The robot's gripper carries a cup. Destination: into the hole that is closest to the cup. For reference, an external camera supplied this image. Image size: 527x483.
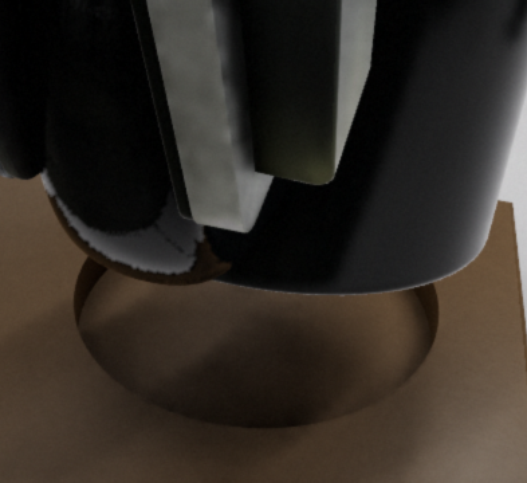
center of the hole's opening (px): [264, 286]
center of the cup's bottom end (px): [282, 192]
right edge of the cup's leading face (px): [481, 220]
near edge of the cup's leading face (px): [278, 297]
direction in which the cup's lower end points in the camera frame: [-0.19, 0.89, 0.41]
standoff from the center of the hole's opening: 34.9 mm
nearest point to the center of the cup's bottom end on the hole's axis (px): [274, 159]
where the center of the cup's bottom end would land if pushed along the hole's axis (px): [270, 322]
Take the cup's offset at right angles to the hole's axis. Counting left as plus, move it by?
2.2 mm
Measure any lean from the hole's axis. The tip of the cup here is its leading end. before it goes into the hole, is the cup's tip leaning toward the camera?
yes
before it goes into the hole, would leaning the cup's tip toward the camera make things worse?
yes
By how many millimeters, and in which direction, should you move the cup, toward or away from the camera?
12.1 mm away from the camera
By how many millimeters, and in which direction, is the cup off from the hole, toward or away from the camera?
12.1 mm toward the camera
